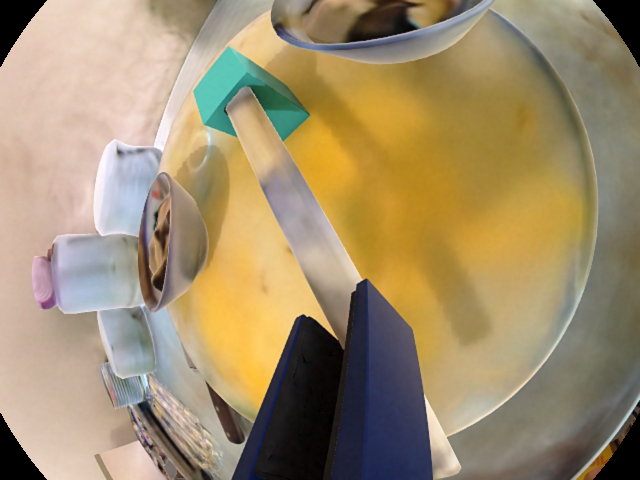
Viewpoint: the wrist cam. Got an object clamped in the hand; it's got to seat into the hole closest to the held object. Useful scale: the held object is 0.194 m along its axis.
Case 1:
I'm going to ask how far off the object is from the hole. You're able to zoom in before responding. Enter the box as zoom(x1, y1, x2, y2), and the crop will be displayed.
zoom(180, 60, 320, 200)
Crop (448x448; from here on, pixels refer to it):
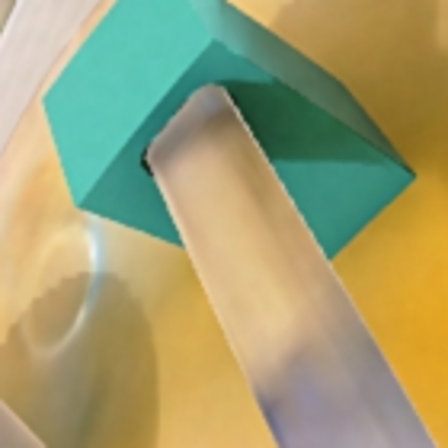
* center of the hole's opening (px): (187, 132)
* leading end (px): (186, 126)
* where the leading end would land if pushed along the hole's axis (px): (183, 120)
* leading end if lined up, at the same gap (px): (190, 137)
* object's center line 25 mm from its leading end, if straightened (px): (232, 212)

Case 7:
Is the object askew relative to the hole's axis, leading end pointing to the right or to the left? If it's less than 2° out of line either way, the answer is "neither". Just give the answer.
neither

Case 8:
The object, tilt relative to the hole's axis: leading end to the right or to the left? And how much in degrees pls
0.4° right

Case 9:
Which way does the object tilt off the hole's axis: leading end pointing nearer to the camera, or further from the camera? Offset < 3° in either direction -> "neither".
neither

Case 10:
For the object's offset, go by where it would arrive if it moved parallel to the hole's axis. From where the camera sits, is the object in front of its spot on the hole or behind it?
in front

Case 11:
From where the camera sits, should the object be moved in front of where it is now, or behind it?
behind
